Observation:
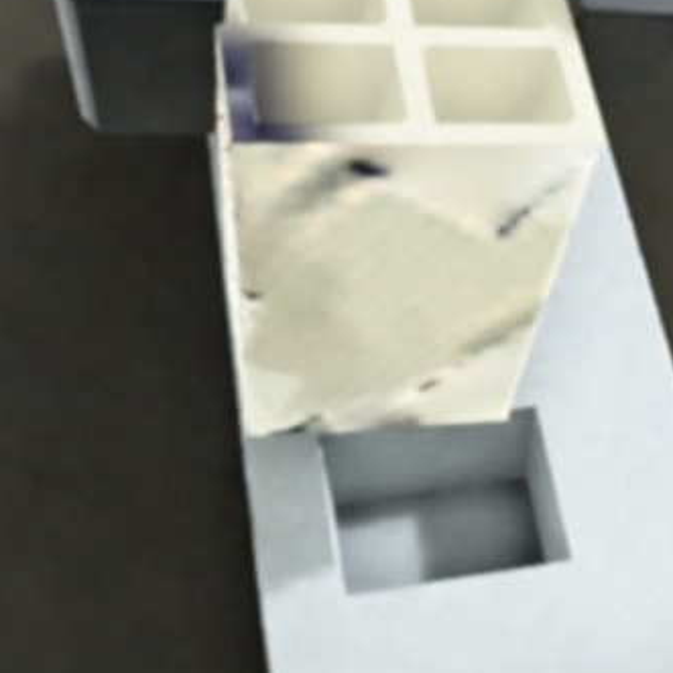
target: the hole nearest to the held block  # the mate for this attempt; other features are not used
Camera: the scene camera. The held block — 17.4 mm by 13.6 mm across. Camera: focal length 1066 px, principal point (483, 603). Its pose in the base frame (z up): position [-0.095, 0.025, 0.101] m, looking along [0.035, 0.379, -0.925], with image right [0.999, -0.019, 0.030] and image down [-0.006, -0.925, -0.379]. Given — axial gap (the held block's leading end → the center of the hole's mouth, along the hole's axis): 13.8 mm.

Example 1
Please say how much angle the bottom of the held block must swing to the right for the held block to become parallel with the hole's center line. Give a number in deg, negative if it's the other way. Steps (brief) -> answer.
Bottom at (367, 342)
20 mm back along its center line: (395, 103)
If it were straight, that would be at (338, 103)
The difference has a component of 56.8 px to the right
At about 19.67 px/mm, that's 56.8 / 19.67 = 2.9 mm
Its tail end leans asin(2.9 / 20) = 8° that way, so its bottom points to the left
Answer: +8
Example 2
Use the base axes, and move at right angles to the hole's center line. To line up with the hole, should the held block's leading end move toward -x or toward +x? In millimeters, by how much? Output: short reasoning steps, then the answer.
Move to the right ≈ 4.7 mm, along [1.00, 0.07, 0.00]
Move further from the camera ≈ -4.9 mm, along [-0.07, 1.00, 0.00]
x: 4.7 × 1.0 + -4.9 × -0.07 = 5.0 mm
Answer: 5.0 mm +x
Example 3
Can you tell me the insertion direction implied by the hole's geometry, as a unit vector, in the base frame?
[0.00, 0.00, -1.00]
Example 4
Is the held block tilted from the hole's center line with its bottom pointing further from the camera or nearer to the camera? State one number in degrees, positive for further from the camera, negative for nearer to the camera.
0
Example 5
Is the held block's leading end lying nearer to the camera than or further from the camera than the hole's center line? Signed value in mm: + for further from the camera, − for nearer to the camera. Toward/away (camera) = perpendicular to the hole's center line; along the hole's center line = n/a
+4.9
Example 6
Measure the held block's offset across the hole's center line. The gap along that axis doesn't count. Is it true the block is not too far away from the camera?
No
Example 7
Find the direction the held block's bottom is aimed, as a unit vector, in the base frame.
[-0.14, -0.01, -0.99]
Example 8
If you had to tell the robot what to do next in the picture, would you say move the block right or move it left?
I'd say move it right.
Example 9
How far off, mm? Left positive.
4.7 mm
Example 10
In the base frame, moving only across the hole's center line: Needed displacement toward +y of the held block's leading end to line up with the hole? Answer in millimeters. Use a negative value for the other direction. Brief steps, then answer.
Move to the right ≈ 4.7 mm, along [1.00, 0.07, 0.00]
Move further from the camera ≈ -4.9 mm, along [-0.07, 1.00, 0.00]
y: 4.7 × 0.07 + -4.9 × 1.0 = -4.6 mm
Answer: -4.6
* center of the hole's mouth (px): (442, 497)
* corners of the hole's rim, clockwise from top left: (317, 436), (536, 405), (572, 560), (340, 596)
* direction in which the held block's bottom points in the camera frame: [-0.17, 0.39, 0.91]
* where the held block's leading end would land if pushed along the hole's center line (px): (379, 446)
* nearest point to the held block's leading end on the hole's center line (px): (441, 399)
